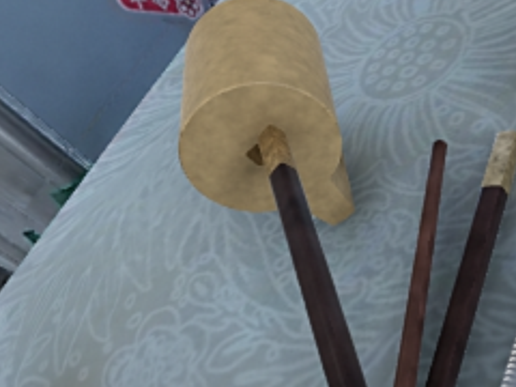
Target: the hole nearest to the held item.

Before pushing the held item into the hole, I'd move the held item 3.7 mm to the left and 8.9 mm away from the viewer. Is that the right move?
No. Tilt the held item's tail end 6.1 degrees to the left and 5.8 degrees away from the viewer, pivoting on its leading end. Twist it 8.4 degrees clockwise, as seen from its tail end. Then make that move, and push it straight in.
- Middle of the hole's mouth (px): (260, 154)
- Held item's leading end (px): (271, 135)
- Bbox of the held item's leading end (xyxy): [255, 121, 286, 148]
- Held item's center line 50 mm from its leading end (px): (302, 238)
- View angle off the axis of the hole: 38.5 degrees
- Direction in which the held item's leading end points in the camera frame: [-0.17, -0.64, 0.75]
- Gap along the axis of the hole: 2.5 mm
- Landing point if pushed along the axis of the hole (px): (270, 130)
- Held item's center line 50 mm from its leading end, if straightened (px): (282, 255)
